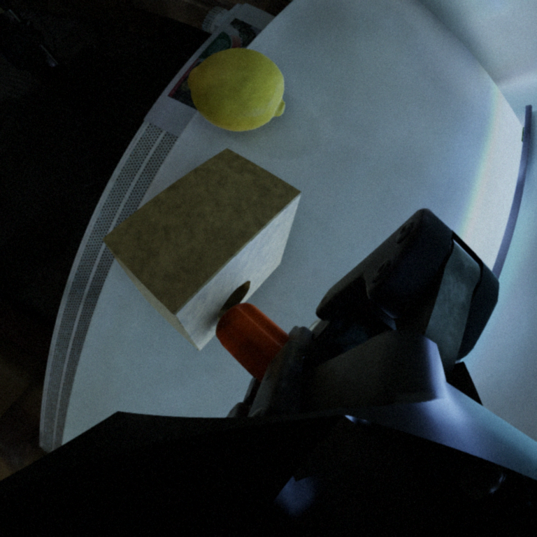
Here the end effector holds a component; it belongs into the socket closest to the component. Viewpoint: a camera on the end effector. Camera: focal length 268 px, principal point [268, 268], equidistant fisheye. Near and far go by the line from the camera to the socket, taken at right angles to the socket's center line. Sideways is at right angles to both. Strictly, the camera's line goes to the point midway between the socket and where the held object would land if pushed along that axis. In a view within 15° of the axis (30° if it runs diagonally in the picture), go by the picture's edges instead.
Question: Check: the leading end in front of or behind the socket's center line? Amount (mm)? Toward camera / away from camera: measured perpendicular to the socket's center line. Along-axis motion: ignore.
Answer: Hard to tell from this view: somewhere between 9.0 mm in front and 1.0 mm behind. A closer look or another angle would help.

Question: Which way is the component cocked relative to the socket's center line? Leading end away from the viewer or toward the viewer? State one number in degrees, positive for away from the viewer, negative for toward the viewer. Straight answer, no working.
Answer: 18

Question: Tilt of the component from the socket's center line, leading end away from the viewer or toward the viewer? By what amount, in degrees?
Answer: 18° away

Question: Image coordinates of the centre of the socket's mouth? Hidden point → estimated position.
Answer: [234, 301]

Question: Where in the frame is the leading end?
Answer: [232, 319]

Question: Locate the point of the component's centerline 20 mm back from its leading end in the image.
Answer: [255, 341]

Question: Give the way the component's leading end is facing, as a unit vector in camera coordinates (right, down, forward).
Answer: [-0.69, -0.51, 0.51]

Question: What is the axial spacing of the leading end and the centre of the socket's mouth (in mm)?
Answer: 6.1

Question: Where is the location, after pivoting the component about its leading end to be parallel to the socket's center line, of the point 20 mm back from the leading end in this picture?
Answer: [258, 341]

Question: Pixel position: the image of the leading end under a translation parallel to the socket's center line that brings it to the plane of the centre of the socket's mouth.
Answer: [224, 313]

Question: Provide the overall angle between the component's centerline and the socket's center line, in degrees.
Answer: 18
